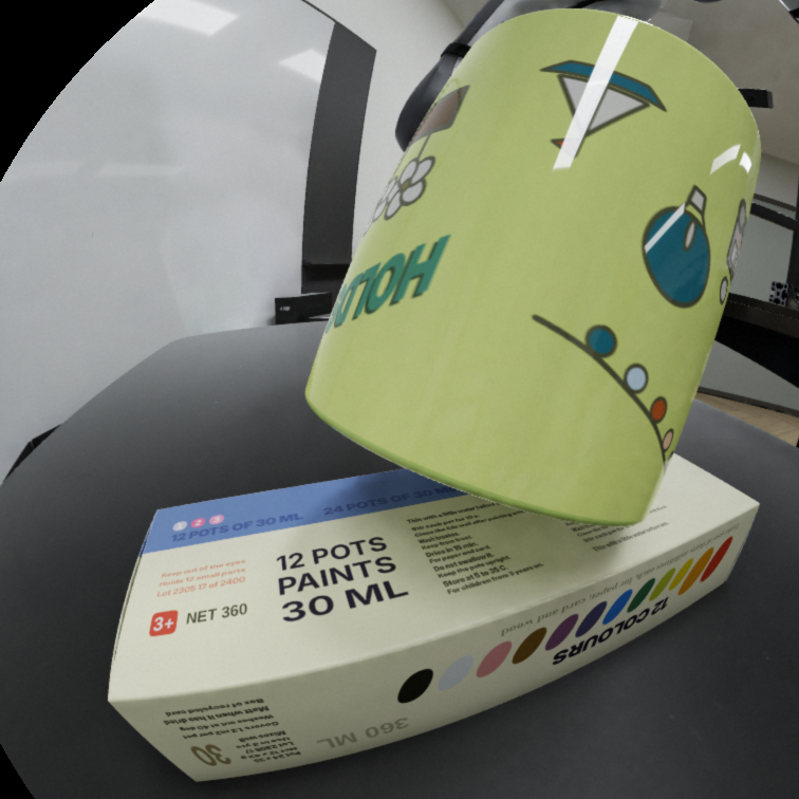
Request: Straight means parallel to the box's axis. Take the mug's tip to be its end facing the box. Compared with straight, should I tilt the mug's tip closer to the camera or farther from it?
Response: Farther from the camera.
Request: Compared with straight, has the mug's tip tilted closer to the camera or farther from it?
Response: Closer to the camera.
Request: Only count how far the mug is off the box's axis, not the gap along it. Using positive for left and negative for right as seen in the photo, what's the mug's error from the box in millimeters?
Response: +2.3 mm
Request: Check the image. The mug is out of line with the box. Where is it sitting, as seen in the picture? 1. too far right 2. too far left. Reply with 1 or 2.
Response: 2
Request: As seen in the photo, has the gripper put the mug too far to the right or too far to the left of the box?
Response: It has put it too far to the left.
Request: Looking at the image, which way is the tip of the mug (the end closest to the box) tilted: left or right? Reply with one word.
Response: left
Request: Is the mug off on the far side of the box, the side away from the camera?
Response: No
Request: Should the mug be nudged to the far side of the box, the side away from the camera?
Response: Yes
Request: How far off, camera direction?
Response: 6.9 mm too close to the camera.
